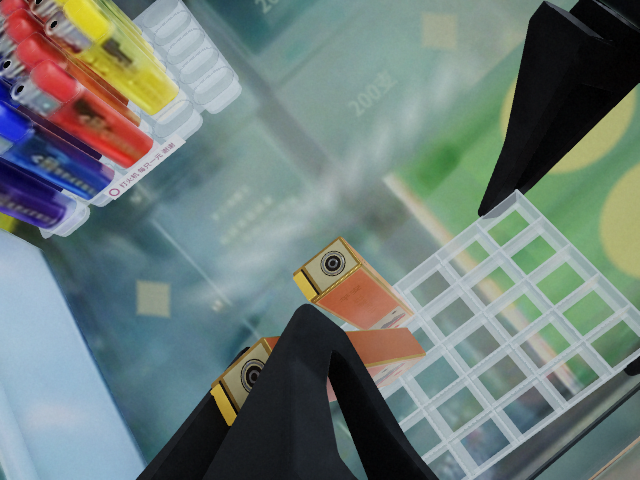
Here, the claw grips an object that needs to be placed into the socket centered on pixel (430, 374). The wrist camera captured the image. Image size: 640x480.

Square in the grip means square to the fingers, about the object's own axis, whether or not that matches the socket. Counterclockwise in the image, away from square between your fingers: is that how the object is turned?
Yes
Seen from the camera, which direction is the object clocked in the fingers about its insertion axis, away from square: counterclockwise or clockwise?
counterclockwise
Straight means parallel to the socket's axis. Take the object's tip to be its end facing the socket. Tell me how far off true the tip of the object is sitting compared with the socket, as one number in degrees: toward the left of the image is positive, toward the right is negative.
-10°
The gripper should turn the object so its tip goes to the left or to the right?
So the tip goes to the left.
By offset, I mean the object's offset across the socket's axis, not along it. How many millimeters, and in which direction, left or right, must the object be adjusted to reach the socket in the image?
6.5 mm, right
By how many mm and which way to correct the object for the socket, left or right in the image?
6.5 mm right
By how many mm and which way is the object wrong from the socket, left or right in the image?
6.5 mm left
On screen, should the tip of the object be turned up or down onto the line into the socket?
down
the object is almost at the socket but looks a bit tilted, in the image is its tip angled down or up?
its tip is angled up.
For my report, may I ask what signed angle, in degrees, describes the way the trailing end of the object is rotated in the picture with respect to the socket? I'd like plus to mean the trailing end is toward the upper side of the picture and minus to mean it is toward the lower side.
-10°
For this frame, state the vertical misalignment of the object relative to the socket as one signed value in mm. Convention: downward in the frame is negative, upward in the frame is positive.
+4.1 mm
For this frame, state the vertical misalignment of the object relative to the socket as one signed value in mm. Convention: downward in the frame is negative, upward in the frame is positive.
+4.1 mm
